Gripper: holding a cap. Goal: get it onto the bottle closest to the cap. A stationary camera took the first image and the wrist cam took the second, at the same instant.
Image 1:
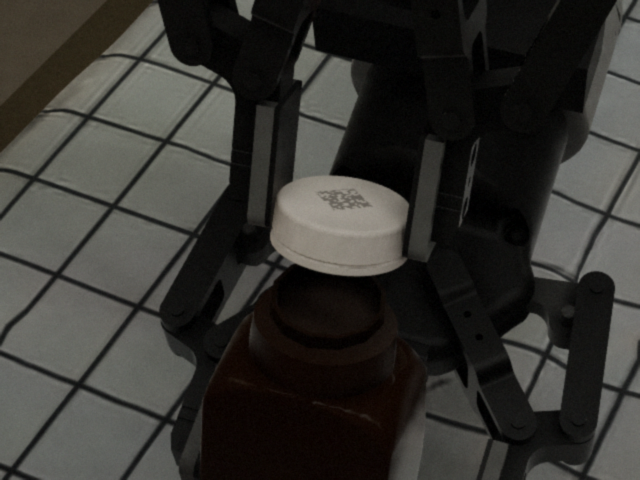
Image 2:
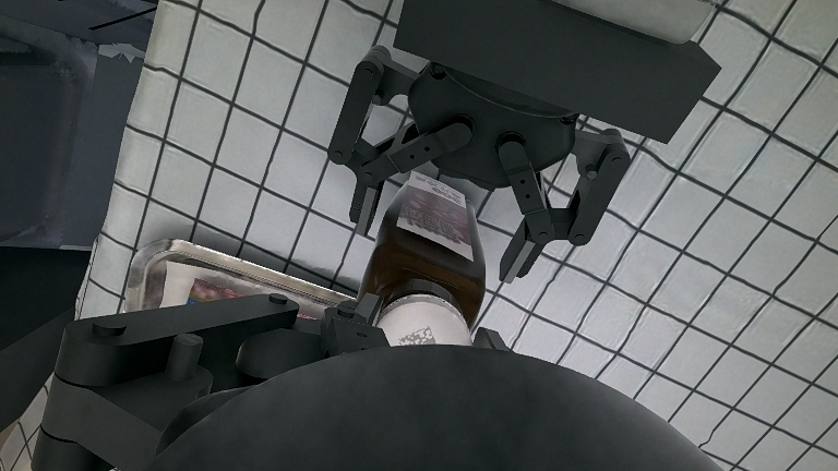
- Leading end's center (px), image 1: [339, 244]
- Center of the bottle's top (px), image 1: [328, 296]
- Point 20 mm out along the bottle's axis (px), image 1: [332, 244]
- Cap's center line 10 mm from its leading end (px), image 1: [343, 212]
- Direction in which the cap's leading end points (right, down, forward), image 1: [-0.12, 0.90, 0.43]
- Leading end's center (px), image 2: [420, 343]
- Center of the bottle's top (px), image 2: [418, 324]
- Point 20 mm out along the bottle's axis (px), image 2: [414, 350]
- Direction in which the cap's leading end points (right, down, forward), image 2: [-0.01, -0.04, 1.00]
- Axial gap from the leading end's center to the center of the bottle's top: 18.3 mm
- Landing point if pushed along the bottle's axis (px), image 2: [423, 320]
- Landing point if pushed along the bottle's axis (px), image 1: [336, 291]
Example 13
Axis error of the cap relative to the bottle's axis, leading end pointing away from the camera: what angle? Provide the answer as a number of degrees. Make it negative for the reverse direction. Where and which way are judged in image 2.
17
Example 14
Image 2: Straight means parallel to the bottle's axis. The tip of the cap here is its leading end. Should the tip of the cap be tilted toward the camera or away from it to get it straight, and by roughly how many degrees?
Toward the camera, 17°
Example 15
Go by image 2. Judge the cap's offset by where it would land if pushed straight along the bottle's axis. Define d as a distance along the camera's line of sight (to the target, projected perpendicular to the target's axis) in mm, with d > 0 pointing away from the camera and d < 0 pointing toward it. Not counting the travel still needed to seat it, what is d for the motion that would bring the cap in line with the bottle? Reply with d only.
2.2
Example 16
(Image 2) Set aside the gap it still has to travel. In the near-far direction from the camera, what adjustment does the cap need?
Move it farther from the camera.
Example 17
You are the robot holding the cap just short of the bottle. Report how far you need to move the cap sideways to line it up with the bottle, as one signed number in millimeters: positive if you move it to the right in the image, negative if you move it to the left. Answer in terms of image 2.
-1.9 mm
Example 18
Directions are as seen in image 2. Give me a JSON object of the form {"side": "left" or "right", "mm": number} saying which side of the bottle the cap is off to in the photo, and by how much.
{"side": "right", "mm": 1.9}
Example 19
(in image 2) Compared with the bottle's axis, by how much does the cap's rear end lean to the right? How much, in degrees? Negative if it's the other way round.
3
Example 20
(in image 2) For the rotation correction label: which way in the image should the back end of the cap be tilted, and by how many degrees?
Left, 3°
